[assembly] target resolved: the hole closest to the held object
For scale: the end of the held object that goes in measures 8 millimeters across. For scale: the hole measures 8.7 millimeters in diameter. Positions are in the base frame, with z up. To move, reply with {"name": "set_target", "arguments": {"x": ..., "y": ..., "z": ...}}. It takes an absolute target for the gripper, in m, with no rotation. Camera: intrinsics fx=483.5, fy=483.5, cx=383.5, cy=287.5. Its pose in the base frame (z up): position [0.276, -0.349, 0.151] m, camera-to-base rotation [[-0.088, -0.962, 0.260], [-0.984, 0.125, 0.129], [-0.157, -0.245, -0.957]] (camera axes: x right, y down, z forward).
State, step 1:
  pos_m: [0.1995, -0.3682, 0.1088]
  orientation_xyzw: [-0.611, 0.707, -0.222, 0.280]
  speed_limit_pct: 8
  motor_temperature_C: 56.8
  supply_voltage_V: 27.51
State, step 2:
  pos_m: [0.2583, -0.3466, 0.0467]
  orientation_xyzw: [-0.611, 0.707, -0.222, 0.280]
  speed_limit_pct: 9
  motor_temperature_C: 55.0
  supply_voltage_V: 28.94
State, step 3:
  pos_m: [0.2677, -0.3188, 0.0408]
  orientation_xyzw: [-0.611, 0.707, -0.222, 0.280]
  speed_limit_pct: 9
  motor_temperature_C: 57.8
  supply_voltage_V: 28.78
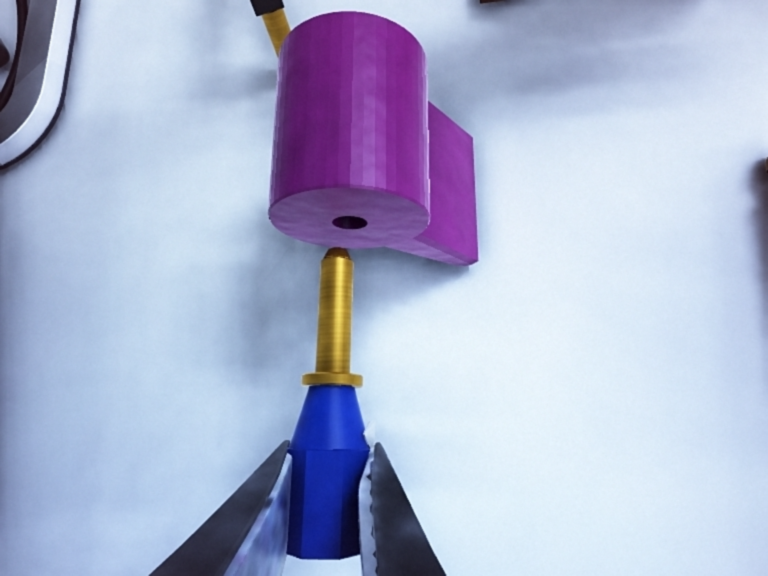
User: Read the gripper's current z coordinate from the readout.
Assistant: 0.0408 m
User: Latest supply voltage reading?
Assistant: 28.78 V
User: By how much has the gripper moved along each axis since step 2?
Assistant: [0.0094, 0.0278, -0.0059]
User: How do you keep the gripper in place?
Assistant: {"name": "set_target", "arguments": {"x": 0.2677, "y": -0.3188, "z": 0.0408}}
